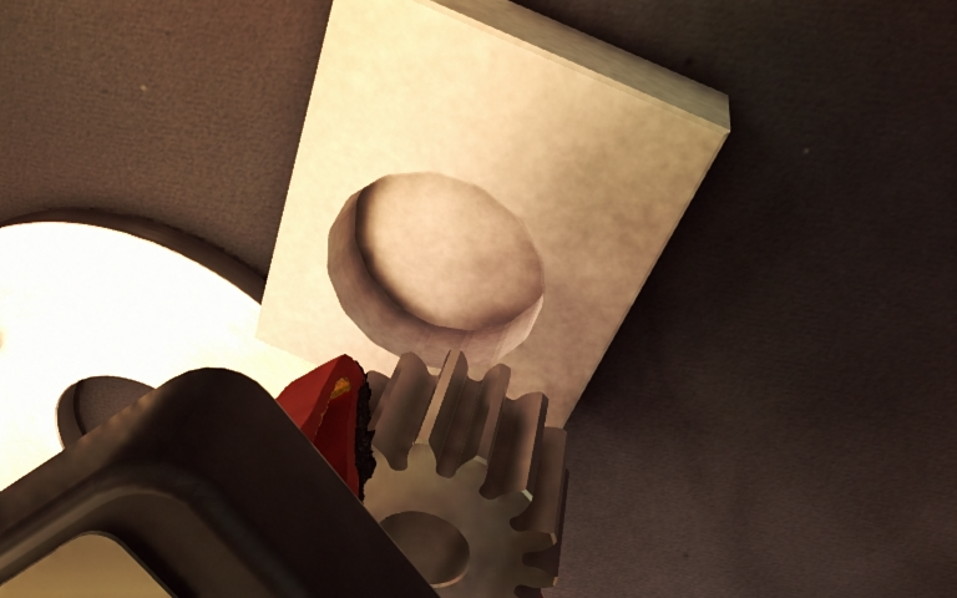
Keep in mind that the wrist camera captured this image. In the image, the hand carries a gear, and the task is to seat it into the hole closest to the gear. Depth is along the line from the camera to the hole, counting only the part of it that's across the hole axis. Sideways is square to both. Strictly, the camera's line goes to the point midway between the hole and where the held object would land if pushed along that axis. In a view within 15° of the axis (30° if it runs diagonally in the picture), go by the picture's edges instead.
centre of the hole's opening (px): [432, 277]
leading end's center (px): [453, 448]
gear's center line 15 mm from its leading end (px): [435, 504]
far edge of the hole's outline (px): [397, 357]
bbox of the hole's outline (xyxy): [327, 171, 542, 369]
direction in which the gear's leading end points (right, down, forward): [0.17, -0.46, 0.87]
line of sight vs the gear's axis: 40°
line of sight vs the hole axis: 34°
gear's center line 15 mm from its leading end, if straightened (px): [430, 507]
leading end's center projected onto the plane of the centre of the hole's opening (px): [481, 377]
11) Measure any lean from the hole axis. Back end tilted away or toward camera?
toward
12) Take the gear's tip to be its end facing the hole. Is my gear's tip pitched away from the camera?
Yes.
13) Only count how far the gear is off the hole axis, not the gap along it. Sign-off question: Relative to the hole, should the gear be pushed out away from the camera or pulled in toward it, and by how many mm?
In toward the camera, 17.0 mm
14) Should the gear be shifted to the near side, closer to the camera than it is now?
Yes
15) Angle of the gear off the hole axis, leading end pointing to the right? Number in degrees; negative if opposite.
-2
